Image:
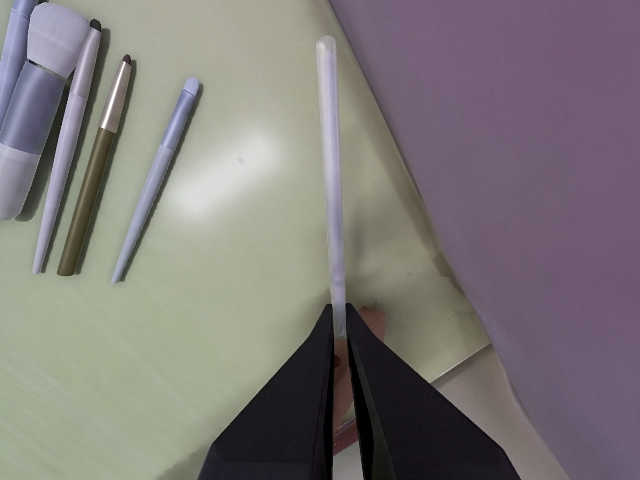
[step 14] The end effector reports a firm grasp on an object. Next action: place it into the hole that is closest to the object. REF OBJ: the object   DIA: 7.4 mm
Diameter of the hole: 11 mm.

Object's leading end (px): [340, 336]
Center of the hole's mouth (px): [331, 360]
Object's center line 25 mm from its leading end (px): [338, 295]
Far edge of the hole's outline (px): [331, 353]
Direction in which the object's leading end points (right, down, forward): [0.07, 0.95, 0.29]
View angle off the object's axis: 48.1°
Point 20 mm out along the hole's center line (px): [331, 328]
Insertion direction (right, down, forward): [0.00, 0.98, 0.18]
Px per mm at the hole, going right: 1.8
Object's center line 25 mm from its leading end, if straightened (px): [341, 293]
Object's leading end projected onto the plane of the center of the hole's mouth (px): [339, 361]
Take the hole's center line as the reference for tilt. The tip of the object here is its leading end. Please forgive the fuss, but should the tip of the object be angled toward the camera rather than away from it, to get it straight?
Yes
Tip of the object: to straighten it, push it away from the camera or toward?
Toward
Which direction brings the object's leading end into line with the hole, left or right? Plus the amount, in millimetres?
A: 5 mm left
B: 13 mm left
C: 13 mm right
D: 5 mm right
A
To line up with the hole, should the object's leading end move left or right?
Left
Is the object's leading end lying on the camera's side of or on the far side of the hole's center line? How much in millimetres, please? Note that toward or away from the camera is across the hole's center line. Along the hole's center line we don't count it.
0 mm
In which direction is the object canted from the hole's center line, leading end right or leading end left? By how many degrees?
3.3° right
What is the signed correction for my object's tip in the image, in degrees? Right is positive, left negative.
-3.3°
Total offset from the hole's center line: 5 mm
